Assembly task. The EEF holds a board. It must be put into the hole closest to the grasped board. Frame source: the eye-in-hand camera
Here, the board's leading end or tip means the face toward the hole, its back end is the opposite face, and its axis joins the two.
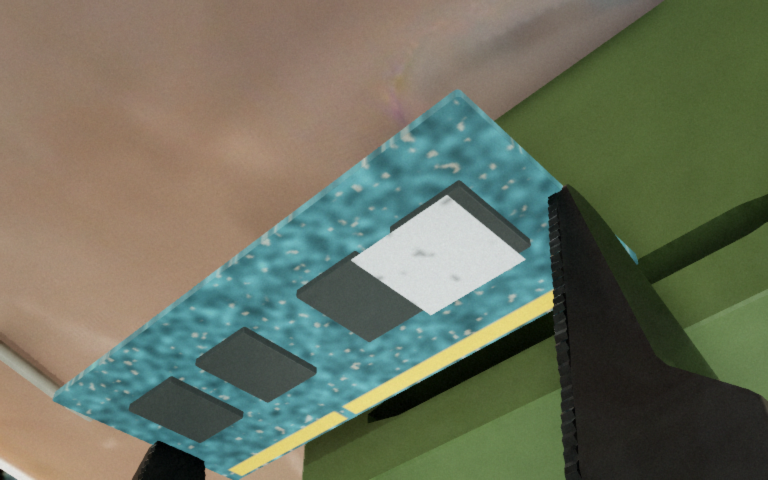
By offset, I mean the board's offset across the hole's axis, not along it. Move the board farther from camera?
No
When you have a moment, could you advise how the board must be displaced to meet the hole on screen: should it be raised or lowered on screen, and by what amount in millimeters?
Raised, 18.0 mm
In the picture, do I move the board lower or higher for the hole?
Move it higher in the picture.
